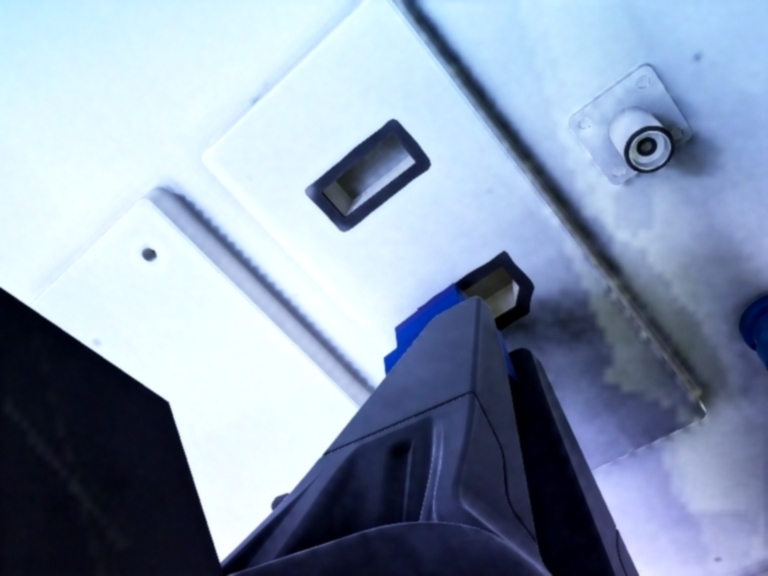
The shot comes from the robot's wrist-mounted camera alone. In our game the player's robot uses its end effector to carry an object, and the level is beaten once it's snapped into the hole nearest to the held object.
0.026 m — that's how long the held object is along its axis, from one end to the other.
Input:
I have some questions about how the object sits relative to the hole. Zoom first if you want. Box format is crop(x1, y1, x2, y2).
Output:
crop(300, 140, 600, 440)
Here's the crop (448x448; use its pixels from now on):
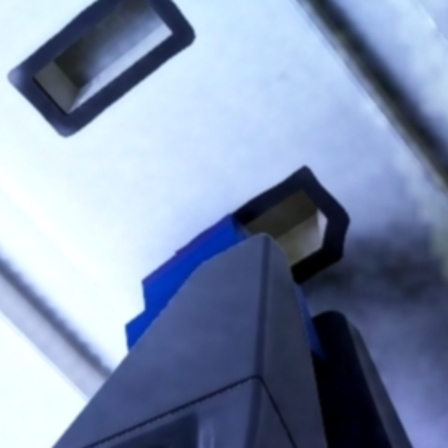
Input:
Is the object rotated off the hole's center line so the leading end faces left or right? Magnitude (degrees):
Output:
10 deg left
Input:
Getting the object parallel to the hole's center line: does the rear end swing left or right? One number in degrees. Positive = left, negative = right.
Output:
+10
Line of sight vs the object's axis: 36 deg
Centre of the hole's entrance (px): (269, 246)
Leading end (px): (202, 263)
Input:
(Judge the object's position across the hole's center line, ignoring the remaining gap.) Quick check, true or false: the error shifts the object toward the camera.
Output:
False
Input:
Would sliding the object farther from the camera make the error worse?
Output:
Yes
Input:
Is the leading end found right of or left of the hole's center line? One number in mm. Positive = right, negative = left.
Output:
-10
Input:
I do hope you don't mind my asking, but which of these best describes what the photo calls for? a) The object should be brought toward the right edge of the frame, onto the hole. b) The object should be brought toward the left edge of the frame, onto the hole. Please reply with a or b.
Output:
a
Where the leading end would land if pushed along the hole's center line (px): (203, 252)
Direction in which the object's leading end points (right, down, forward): [-0.06, -0.54, 0.84]
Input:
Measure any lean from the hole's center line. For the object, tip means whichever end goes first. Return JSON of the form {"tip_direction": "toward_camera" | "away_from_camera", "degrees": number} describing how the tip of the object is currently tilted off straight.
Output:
{"tip_direction": "toward_camera", "degrees": 4}
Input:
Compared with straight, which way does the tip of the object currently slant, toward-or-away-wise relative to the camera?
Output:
Toward the camera
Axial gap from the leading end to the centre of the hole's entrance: 3 mm
